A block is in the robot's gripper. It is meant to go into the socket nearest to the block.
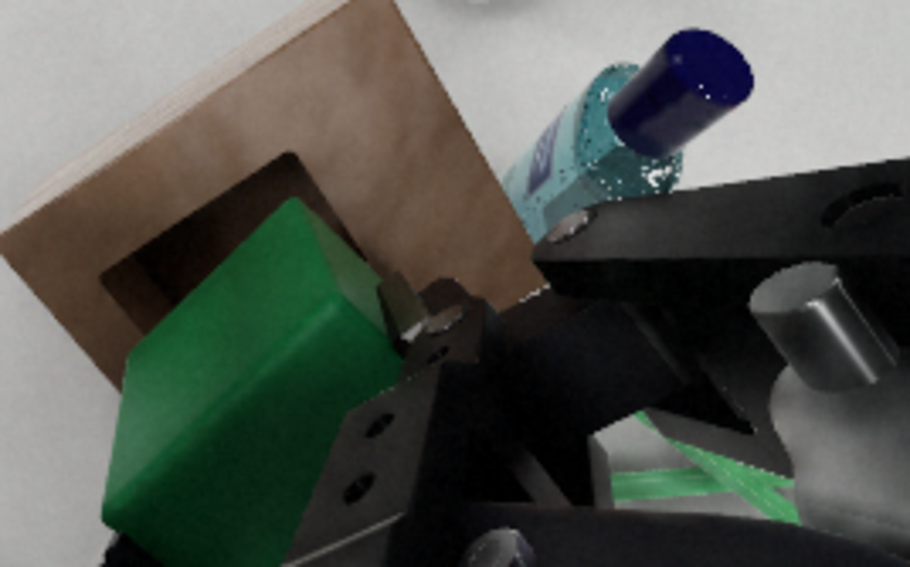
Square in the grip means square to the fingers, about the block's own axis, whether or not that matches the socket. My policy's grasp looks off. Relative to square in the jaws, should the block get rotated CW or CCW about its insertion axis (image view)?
CW
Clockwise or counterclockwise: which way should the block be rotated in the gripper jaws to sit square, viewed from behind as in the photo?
Clockwise
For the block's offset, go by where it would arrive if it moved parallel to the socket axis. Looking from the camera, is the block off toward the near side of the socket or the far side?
Far side
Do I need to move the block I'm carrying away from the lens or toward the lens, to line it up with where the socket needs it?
I need to move it toward the lens.
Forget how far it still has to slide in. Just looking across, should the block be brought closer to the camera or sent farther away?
closer
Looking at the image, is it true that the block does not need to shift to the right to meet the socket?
Yes
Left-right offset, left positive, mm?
-5 mm
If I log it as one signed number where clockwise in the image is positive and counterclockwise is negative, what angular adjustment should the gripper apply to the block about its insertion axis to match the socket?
11°
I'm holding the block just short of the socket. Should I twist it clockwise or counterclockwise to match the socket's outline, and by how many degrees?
Clockwise, 11 degrees.
